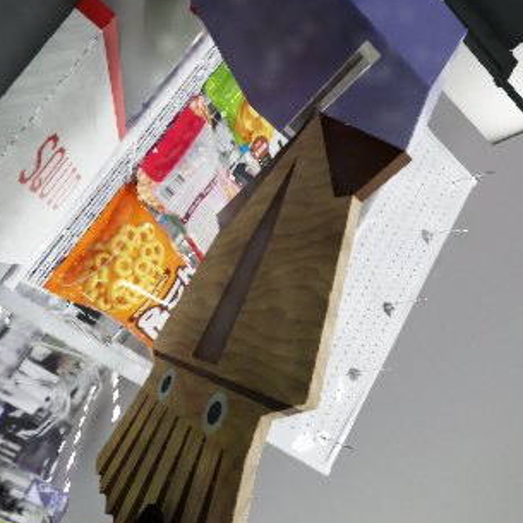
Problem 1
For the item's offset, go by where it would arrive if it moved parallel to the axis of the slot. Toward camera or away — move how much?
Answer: 7.5 mm away from the camera.

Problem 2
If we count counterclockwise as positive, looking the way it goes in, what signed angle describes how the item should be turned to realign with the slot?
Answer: 12°

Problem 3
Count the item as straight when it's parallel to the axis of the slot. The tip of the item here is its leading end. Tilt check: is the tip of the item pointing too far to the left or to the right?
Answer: left

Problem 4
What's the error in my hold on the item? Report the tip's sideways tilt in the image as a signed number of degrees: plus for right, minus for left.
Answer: -8°

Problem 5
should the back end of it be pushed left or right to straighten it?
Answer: left

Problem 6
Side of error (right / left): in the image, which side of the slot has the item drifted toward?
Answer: Right
